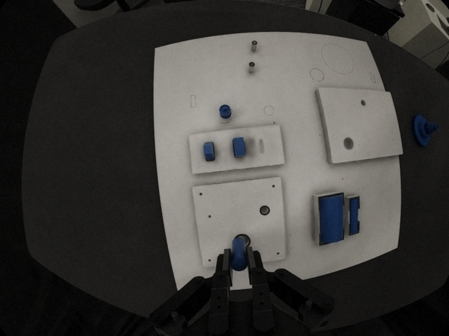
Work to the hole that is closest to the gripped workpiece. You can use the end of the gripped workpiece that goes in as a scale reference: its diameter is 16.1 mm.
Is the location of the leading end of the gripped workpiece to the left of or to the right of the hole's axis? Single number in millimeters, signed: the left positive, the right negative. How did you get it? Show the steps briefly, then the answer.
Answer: Leading end at (238, 243), hole at (242, 241)
Gap along the axis ≈ 12.3 mm
Pushed straight in, it lands at (238, 239)
Its miss has a component of 3.7 px to the left
Scale that way ≈ 0.79 px/mm
Offset = 3.7 / 0.79 = 4.7 mm
So: 4.7
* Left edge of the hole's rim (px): (235, 242)
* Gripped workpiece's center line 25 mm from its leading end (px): (238, 252)
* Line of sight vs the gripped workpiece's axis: 25 degrees
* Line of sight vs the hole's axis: 21 degrees
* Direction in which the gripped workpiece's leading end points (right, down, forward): [0.05, -0.04, 1.00]
